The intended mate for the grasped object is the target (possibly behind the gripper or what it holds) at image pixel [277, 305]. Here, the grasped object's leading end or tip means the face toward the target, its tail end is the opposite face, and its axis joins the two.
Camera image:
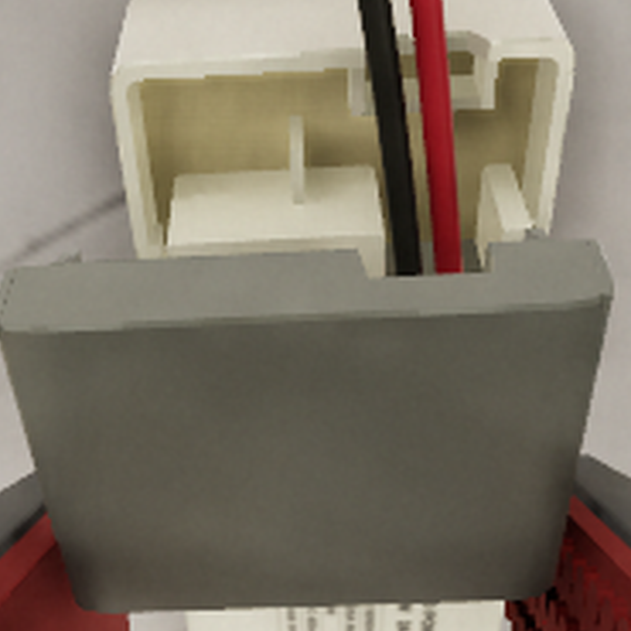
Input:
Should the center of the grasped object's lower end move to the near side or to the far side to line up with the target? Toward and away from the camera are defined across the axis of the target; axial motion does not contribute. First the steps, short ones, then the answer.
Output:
Leading end at (305, 367), target at (277, 305)
Gap along the axis ≈ 15.9 mm
Pushed straight on, it lands at (300, 272)
Its miss has a component of 32.6 px to the near side
Scale that way ≈ 10.42 px/mm
Offset = 32.6 / 10.42 = 3.1 mm
Final answer: Far side

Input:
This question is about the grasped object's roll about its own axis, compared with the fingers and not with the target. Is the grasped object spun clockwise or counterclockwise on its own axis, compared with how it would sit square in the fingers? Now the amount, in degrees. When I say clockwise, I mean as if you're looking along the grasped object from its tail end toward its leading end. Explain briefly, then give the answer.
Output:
Across its leading end, its midline runs from (92, 376) to (521, 358)
Square in the fingers, that would run from (91, 373) to (521, 361)
So it's rolled about 1° counterclockwise
Final answer: Counterclockwise, 1°

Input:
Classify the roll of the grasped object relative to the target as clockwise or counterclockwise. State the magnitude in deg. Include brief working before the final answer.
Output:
Across its leading end, its midline runs from (92, 376) to (521, 358)
Matched to the target, that would run from (92, 377) to (522, 356)
So it's rolled about 0°
Final answer: 0°

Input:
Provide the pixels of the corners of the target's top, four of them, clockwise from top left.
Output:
(162, 244), (384, 229), (382, 361), (181, 373)

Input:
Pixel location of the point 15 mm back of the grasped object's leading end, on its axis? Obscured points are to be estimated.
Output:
(305, 479)

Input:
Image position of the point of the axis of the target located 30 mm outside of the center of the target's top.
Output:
(281, 507)

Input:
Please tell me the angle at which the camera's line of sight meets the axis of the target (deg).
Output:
28°

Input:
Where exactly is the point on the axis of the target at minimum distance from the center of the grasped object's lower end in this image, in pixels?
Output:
(279, 402)

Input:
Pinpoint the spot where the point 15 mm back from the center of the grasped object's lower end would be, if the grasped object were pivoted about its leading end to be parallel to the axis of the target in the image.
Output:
(310, 480)
